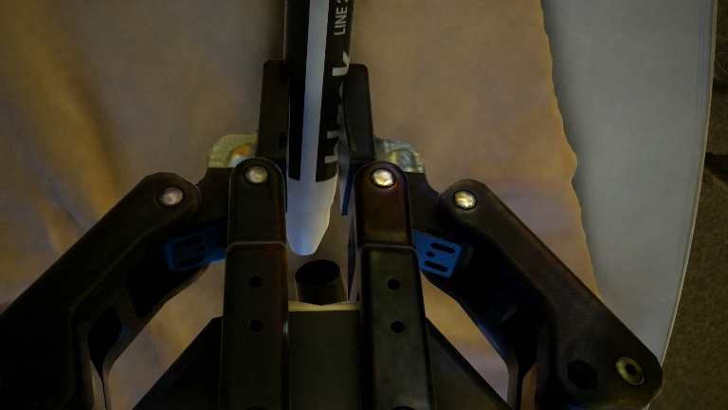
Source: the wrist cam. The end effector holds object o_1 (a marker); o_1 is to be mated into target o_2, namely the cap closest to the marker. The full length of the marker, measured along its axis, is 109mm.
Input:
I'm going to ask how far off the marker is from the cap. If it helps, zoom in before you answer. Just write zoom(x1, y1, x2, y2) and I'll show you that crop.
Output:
zoom(180, 120, 470, 410)
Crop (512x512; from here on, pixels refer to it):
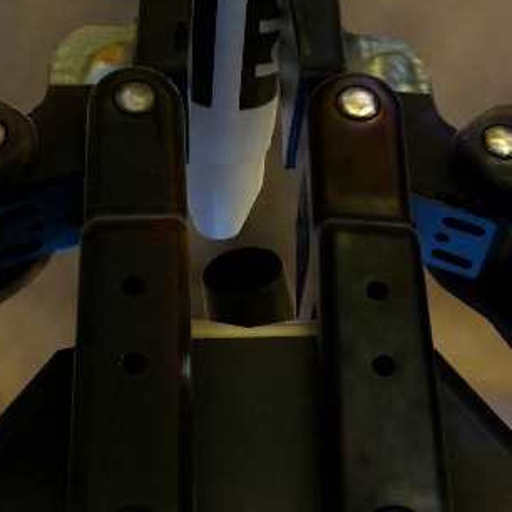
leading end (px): (218, 225)
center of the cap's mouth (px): (242, 270)
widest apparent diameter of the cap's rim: 78 px
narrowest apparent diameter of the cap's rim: 45 px
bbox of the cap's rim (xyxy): [204, 247, 280, 294]
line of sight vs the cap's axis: 54°
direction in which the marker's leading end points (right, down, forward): [-0.11, 0.85, 0.52]
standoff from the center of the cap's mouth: 15 mm

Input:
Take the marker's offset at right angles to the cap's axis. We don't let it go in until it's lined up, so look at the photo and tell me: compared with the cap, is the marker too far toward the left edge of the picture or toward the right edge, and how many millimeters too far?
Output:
Toward the left edge, 3 mm

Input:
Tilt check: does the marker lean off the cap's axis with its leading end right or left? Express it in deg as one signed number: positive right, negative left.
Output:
-13

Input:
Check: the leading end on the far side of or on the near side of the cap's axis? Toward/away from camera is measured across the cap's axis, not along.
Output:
near side

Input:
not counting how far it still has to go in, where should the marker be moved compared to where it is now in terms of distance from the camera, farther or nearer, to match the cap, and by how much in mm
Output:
farther, 6 mm

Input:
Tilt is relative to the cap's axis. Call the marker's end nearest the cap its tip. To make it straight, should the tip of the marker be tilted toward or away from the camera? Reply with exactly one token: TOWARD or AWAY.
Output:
TOWARD
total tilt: 13°
